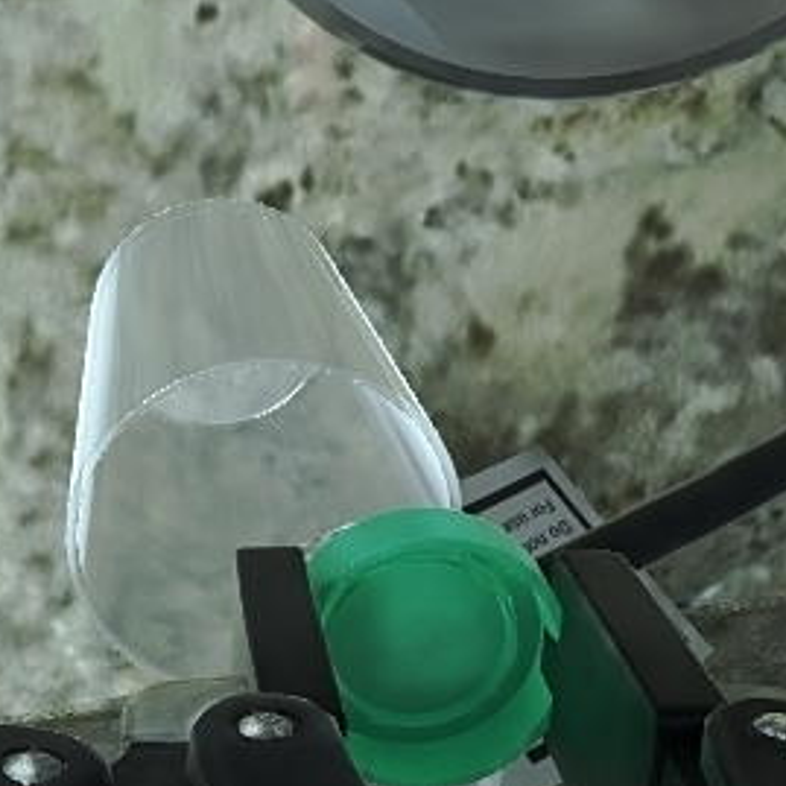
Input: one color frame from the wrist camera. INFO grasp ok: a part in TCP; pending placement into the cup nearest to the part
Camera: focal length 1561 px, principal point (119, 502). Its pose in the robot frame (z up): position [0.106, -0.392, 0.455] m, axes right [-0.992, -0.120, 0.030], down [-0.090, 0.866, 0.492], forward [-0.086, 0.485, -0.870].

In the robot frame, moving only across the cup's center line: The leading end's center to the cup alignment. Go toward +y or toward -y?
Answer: +y

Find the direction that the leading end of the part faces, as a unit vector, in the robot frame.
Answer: [-0.06, 0.13, -0.99]

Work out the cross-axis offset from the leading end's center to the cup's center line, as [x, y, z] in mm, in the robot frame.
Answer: [11.0, 10.6, 0.0]

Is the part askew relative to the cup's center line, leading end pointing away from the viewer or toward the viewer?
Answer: Away

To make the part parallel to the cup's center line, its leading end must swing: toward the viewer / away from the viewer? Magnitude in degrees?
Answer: Toward, 8°

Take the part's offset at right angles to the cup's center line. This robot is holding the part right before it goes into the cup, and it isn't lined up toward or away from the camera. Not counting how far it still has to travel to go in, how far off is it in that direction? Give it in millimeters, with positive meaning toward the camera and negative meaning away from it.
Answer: +5 mm

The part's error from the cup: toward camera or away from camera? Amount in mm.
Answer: Toward camera, 5 mm.

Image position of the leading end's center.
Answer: (414, 630)

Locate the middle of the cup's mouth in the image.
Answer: (264, 538)

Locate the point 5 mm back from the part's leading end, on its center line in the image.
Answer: (421, 651)

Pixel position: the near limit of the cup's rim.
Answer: (215, 374)

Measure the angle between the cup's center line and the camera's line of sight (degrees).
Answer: 32°

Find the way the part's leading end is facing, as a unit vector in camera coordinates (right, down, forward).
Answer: [0.02, -0.37, 0.93]

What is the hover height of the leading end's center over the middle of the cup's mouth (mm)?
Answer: 36 mm

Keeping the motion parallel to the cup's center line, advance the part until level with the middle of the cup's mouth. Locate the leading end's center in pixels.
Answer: (361, 476)
